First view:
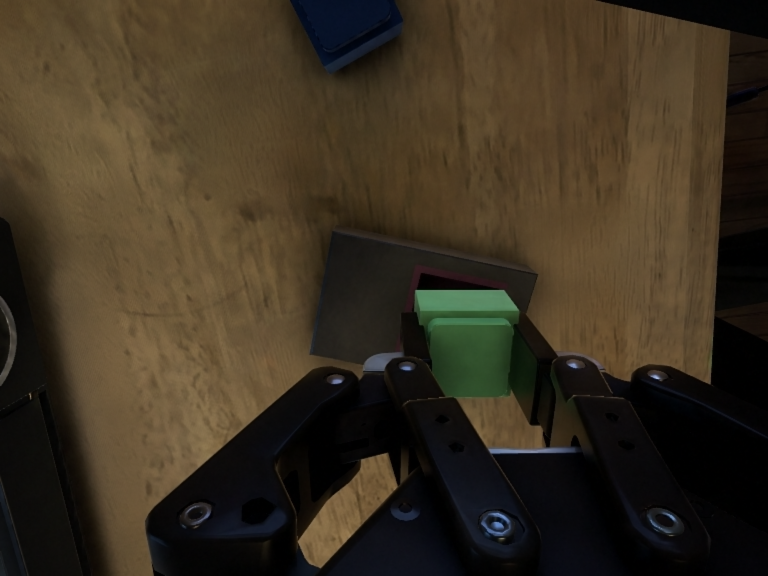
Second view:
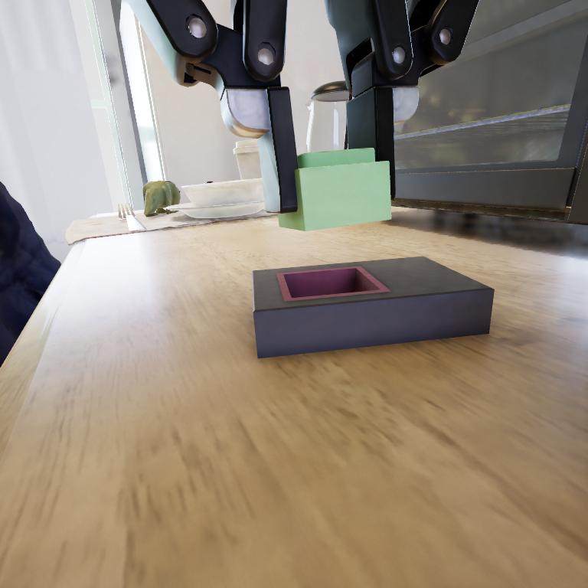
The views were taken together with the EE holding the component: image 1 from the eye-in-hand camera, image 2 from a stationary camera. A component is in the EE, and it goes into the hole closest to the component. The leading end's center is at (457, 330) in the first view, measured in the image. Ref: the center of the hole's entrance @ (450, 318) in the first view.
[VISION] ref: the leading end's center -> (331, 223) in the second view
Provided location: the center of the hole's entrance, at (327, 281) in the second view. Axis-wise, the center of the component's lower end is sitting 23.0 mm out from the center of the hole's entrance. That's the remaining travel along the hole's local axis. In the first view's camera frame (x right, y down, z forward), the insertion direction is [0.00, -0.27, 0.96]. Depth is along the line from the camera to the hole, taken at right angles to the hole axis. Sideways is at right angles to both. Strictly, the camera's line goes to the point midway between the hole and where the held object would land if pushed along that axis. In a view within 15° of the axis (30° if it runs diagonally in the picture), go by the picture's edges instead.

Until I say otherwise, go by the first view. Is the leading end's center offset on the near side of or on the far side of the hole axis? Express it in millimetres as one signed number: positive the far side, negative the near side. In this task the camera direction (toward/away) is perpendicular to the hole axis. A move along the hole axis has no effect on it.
-3.2
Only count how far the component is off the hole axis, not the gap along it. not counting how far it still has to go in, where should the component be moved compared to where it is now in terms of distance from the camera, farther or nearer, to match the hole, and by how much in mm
farther, 3.2 mm
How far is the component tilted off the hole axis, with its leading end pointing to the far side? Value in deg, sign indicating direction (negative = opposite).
-4
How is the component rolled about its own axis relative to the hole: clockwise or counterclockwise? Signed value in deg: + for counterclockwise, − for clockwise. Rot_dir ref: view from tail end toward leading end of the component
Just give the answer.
+11
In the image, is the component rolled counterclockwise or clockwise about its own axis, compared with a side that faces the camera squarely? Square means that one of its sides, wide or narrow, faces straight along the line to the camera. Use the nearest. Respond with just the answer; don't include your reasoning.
Clockwise
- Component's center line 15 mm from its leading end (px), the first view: (464, 349)
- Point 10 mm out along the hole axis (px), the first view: (453, 326)
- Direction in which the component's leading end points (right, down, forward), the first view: [-0.03, -0.33, 0.94]
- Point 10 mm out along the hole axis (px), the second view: (326, 256)
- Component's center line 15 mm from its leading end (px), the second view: (327, 181)
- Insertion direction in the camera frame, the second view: [0.06, 0.95, 0.32]
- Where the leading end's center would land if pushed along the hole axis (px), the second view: (332, 283)
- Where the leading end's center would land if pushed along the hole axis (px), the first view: (448, 310)
